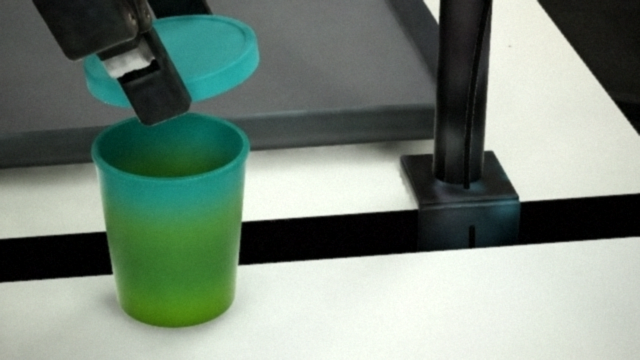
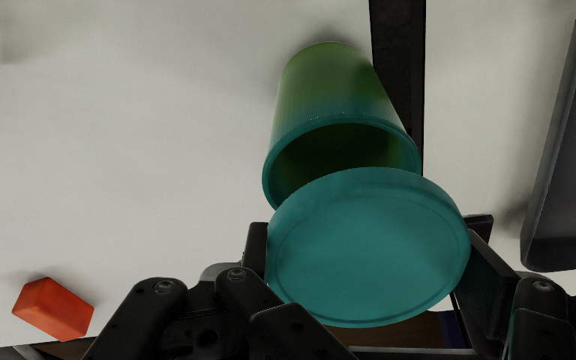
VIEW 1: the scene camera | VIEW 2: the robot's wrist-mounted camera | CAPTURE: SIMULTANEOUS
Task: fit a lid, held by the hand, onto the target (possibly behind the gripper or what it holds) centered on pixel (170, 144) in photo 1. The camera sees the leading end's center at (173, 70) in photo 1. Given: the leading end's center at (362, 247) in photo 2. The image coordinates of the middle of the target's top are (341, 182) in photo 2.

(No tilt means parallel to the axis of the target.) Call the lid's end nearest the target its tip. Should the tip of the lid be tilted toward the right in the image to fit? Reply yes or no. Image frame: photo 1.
no

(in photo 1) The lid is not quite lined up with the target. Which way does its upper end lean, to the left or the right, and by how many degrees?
To the left, 8°

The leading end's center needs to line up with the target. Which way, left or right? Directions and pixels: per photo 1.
Left

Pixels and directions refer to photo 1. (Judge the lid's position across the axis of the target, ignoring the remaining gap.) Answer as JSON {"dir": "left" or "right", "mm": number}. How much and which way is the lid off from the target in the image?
{"dir": "right", "mm": 2}

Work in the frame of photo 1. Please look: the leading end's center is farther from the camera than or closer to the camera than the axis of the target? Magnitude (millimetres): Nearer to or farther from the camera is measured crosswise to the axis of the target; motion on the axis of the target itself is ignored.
4 mm farther
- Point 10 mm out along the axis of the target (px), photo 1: (169, 122)
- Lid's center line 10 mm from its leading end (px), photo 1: (169, 48)
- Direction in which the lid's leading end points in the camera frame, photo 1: [0.12, 0.88, 0.46]
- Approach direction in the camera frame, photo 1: [-0.01, 0.89, 0.46]
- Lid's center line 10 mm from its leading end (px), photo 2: (366, 267)
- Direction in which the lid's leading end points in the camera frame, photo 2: [0.00, -0.60, 0.80]
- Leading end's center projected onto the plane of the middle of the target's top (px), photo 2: (351, 185)
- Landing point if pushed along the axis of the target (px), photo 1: (175, 139)
